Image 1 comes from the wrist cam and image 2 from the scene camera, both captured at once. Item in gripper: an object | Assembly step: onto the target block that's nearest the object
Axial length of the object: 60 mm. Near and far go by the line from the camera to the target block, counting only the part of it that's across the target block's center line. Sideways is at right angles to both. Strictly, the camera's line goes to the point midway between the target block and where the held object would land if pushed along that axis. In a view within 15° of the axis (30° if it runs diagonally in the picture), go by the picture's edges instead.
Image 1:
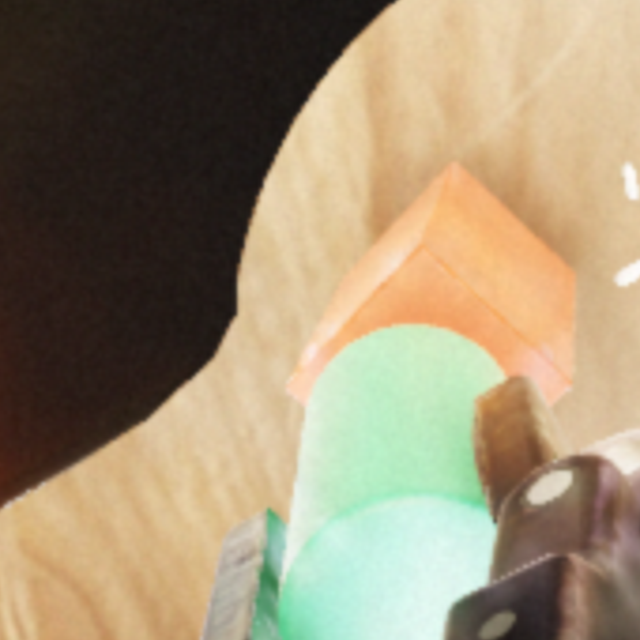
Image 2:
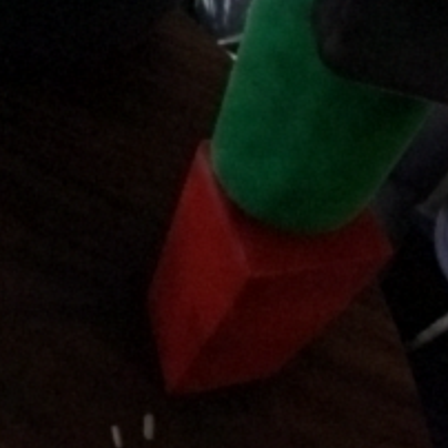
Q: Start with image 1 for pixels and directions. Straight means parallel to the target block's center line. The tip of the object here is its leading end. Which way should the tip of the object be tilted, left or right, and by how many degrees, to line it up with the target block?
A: Right, 7 degrees
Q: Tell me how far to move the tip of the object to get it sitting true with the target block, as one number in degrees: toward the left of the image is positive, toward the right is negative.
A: -7°
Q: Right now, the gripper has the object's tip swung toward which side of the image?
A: Left
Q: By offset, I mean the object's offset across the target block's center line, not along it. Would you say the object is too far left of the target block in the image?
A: Yes
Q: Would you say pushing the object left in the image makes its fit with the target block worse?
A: Yes
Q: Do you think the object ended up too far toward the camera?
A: No
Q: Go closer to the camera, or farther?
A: Closer.
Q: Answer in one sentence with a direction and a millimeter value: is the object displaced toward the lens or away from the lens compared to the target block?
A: It is displaced 4.2 mm away from the lens.
